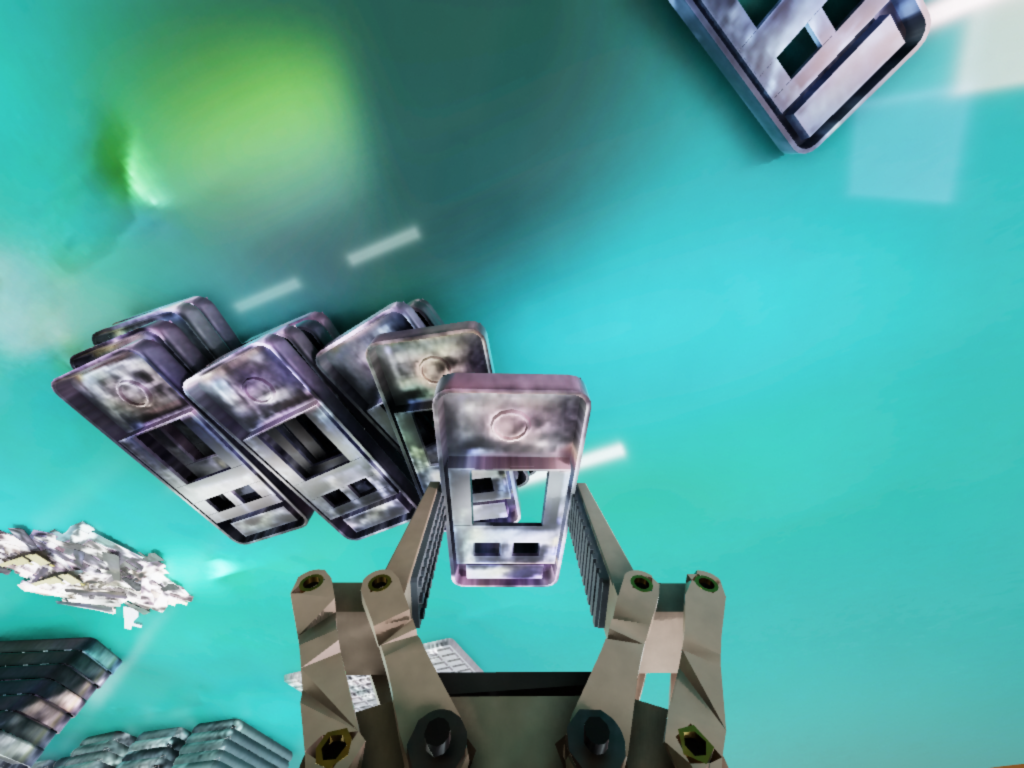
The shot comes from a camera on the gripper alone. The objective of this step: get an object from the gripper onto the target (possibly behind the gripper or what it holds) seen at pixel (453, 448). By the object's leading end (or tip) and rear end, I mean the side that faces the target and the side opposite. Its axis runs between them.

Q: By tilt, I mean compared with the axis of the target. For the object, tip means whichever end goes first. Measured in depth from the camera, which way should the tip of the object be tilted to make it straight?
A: Away from the camera
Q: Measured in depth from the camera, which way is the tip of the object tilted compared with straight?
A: Toward the camera
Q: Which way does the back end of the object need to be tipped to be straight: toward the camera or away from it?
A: The back end needs to be tipped toward the camera.
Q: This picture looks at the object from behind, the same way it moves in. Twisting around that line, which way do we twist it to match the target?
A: Counterclockwise.
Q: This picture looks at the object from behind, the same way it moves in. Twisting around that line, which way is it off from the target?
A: Clockwise.
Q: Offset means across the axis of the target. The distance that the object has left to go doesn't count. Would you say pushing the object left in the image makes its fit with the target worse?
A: No
